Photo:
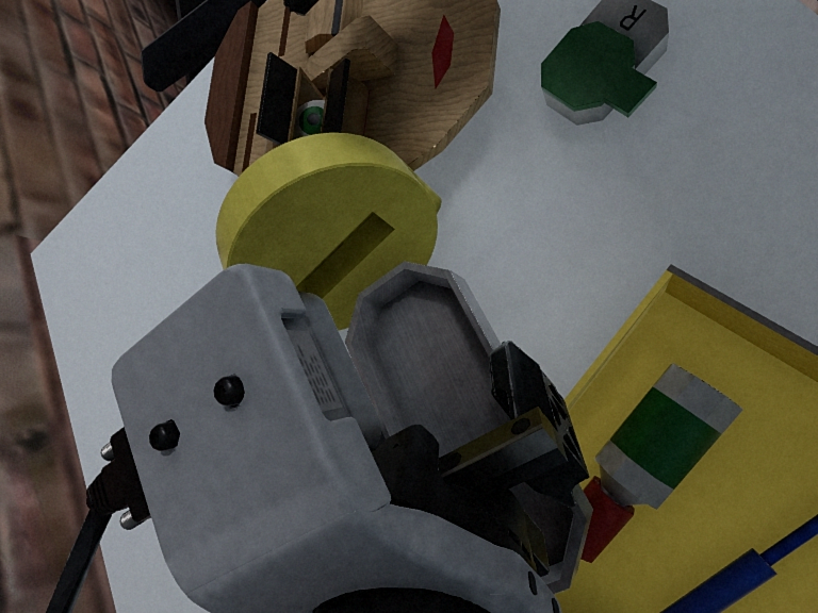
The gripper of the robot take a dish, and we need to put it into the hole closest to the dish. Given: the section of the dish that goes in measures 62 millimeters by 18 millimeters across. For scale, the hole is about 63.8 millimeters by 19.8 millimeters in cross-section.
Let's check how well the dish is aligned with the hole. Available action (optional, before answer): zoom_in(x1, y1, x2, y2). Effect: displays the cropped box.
zoom_in(150, 90, 580, 520)
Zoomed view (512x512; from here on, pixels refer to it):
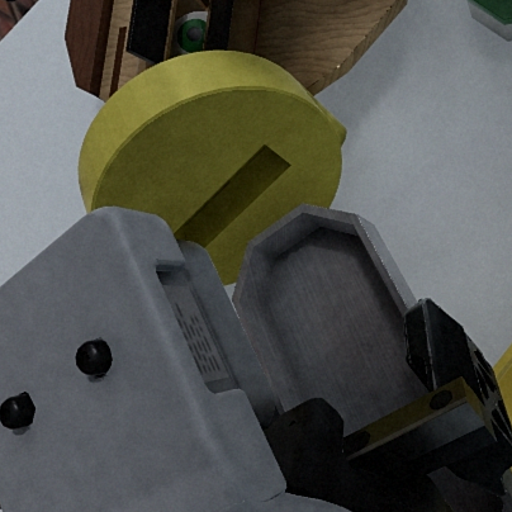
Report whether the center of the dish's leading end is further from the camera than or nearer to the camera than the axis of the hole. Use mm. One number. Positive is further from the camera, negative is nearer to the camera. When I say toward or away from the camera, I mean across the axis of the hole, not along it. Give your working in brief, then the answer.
Leading end at (285, 227), hole at (227, 204)
Gap along the axis ≈ 31.1 mm
Pushed straight in, it lands at (257, 181)
Its miss has a component of 5.9 px nearer to the camera
Scale that way ≈ 1.6 px/mm
Offset = 5.9 / 1.6 = 3.7 mm
Final answer: -3.7
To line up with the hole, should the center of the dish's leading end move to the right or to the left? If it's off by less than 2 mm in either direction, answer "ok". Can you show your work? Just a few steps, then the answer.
Leading end at (285, 227), hole at (227, 204)
Gap along the axis ≈ 31.1 mm
Pushed straight in, it lands at (257, 181)
Its miss has a component of 37.3 px to the right
Scale that way ≈ 2.25 px/mm
Offset = 37.3 / 2.25 = 16.6 mm
Final answer: Left
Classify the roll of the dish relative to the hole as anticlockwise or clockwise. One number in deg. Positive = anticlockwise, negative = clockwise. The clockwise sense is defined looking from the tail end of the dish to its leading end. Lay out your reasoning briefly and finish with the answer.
Across its leading end, its midline runs from (256, 248) to (315, 206)
Matched to the hole, that would run from (256, 248) to (315, 206)
So it's rolled about 0°
Final answer: 0
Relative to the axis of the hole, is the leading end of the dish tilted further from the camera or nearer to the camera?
Nearer
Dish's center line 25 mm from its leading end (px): (310, 279)
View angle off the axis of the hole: 46°
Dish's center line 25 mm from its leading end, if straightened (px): (311, 271)
